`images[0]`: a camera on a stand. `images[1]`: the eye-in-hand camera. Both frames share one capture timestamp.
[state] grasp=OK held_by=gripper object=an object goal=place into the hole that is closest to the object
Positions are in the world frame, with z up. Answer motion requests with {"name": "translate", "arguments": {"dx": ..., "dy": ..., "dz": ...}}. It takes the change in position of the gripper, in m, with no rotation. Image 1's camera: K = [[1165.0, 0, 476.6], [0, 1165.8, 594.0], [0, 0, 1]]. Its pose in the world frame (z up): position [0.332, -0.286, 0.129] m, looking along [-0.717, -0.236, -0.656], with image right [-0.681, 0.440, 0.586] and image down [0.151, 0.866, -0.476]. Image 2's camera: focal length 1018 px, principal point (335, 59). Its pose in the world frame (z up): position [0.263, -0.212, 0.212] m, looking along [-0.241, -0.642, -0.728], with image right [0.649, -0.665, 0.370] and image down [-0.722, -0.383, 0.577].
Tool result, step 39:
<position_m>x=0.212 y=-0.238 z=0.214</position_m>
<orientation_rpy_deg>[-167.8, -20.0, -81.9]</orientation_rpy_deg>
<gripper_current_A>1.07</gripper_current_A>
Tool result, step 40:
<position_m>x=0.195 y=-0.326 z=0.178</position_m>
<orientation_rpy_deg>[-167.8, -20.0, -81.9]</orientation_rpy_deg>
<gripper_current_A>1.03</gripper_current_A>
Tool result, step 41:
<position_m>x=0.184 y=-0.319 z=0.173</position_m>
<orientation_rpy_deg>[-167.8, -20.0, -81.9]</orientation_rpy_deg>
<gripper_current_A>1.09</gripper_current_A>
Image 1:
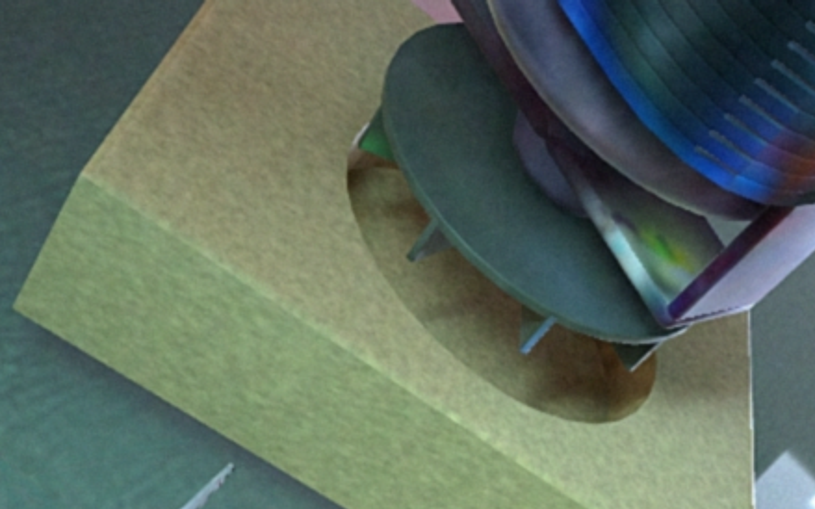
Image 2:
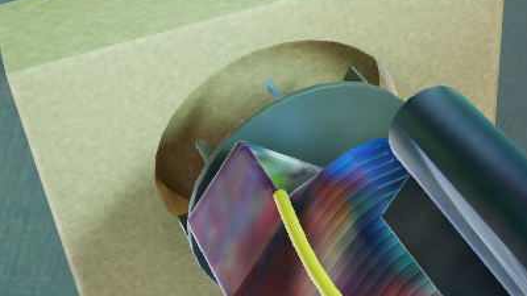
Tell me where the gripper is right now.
x=0.184 y=-0.319 z=0.173

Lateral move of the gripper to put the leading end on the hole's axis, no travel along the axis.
{"name": "translate", "arguments": {"dx": 0.002, "dy": 0.005, "dz": 0.000}}
